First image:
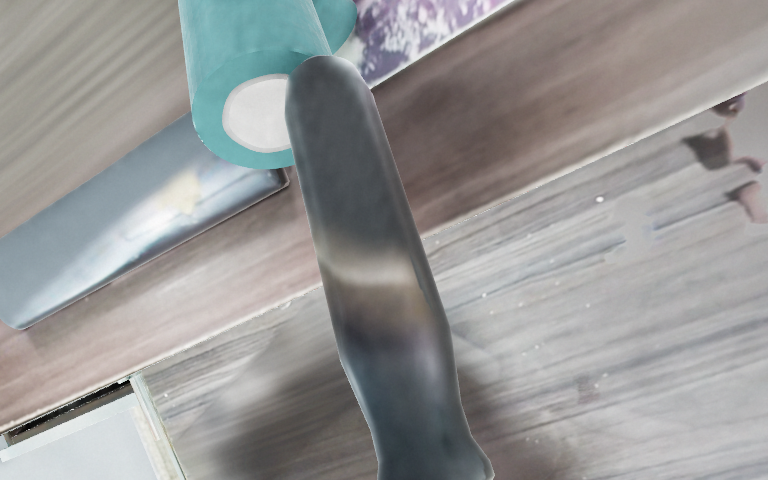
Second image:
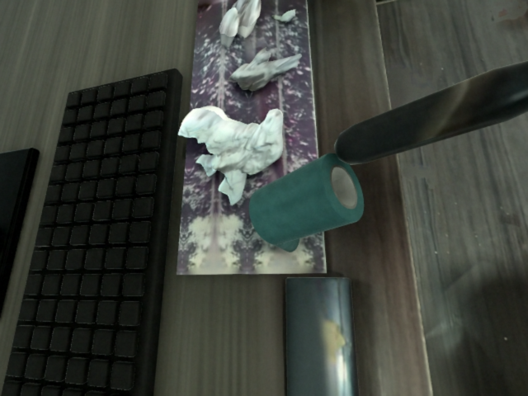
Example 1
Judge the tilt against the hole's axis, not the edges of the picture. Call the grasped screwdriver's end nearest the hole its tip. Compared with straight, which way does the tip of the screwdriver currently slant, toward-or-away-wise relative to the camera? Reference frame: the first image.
Toward the camera
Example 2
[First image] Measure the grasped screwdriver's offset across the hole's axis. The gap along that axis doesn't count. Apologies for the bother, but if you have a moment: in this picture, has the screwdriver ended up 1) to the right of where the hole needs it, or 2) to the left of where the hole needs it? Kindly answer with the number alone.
1
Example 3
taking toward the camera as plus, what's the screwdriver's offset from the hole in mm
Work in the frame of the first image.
+11.7 mm
